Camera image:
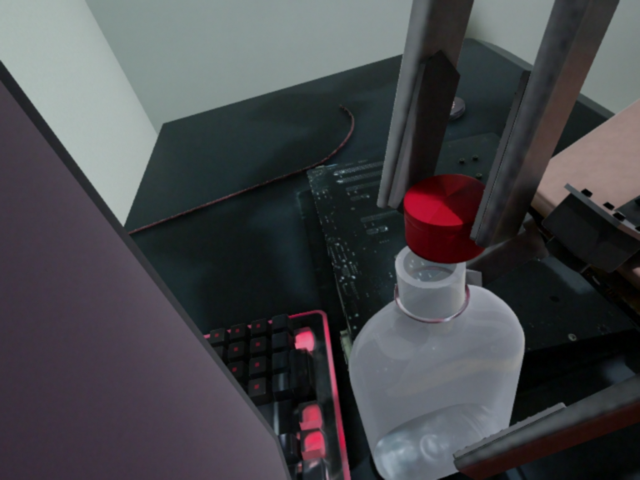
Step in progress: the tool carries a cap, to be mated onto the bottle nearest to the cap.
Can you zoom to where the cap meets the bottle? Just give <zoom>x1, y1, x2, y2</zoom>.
<zoom>370, 150, 560, 340</zoom>
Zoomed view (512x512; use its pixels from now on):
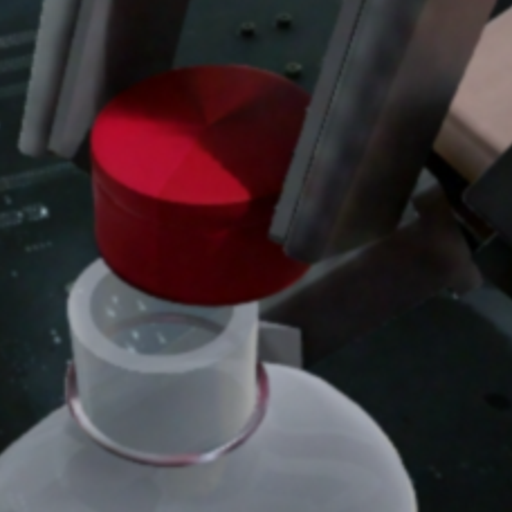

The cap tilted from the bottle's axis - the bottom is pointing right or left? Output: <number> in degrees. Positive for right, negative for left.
-1

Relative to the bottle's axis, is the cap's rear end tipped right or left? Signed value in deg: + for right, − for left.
1

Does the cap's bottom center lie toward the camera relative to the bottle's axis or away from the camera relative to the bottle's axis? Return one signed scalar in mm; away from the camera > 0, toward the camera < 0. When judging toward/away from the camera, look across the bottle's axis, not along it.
11.4

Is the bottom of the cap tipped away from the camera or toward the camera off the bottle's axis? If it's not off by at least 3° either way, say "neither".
neither
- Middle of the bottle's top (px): (160, 303)
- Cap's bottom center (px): (205, 227)
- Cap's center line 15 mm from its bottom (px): (206, 143)
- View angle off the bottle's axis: 44°
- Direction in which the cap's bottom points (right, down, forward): [0.21, 0.73, 0.66]
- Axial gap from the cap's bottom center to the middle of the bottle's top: 3.3 mm
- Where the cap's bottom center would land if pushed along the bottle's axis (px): (206, 245)
